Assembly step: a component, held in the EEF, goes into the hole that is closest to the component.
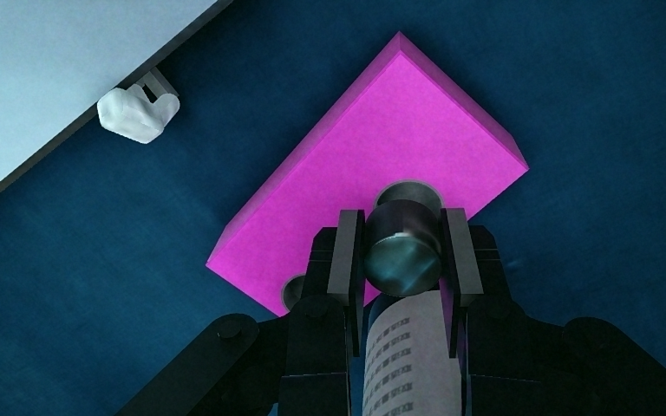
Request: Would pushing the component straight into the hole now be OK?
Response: Not yet. Tilt the component's rear end 4 deg towards the camera, pivoting on its leading end. Shift the component 2.5 mm right and 7.3 mm away from the camera. Then slide it straight in.
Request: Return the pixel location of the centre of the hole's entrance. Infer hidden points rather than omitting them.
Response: (408, 211)
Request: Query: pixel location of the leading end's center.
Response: (401, 230)
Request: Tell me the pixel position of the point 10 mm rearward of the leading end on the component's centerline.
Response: (402, 250)
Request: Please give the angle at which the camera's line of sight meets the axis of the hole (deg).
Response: 30
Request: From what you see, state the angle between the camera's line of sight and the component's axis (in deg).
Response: 36
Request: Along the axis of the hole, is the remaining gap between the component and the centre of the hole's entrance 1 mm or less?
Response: No
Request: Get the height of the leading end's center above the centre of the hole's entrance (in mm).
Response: 24.0
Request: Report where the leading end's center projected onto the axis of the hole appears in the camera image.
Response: (410, 249)
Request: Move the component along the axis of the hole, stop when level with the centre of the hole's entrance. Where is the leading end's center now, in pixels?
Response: (400, 193)
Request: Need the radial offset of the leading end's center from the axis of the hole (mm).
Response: 7.7
